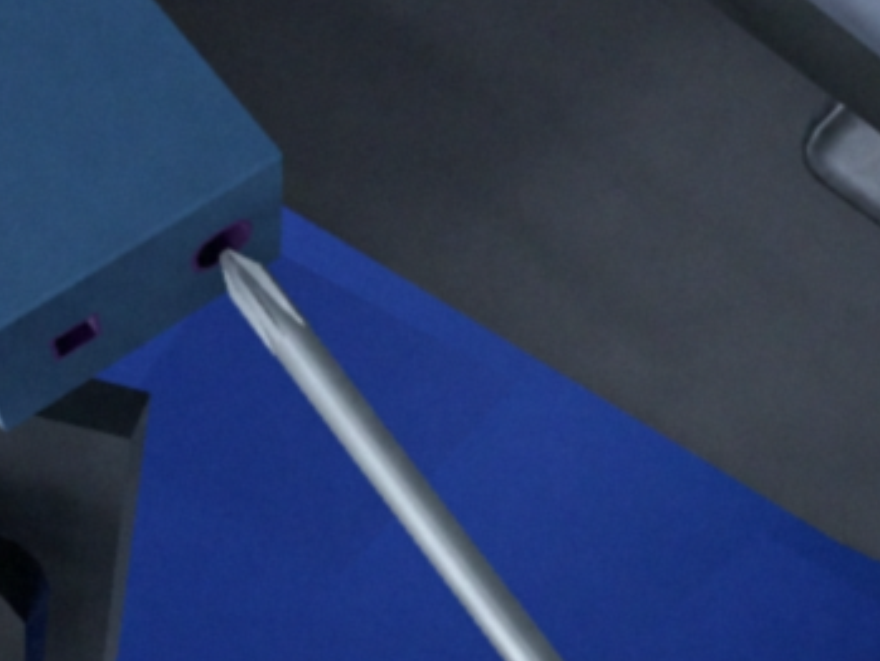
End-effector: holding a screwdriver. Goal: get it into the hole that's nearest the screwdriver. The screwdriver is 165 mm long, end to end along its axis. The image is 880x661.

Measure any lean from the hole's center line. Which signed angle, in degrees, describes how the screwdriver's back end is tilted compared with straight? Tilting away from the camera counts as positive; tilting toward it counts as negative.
-2°

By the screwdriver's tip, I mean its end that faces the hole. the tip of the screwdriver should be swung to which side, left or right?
left
